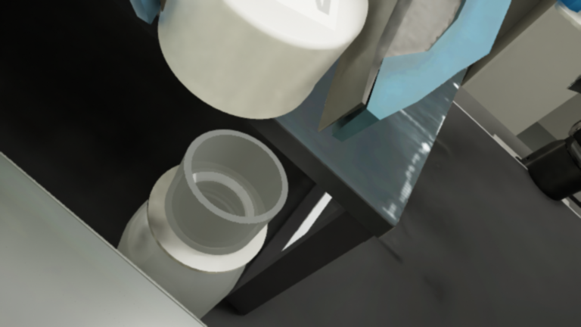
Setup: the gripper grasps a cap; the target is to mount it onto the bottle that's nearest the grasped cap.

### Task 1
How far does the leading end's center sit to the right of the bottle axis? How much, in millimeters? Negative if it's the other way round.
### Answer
-17.2

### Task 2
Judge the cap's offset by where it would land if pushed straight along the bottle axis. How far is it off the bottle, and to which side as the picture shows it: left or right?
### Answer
17.2 mm to the left

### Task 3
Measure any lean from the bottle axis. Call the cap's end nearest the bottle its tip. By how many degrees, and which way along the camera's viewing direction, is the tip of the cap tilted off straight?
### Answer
12° away from the camera

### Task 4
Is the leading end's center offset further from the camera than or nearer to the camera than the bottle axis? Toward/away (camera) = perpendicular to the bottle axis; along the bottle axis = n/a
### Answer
Further

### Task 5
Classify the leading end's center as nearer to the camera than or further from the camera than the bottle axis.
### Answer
Further
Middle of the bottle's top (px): [239, 173]
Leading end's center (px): [242, 46]
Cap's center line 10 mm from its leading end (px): [257, 20]
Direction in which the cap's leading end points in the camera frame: [-0.44, 0.37, 0.82]
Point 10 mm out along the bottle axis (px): [251, 155]
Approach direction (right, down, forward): [-0.47, 0.55, 0.69]
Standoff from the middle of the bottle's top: 36.3 mm
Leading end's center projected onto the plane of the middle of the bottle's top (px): [199, 132]
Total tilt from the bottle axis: 13°
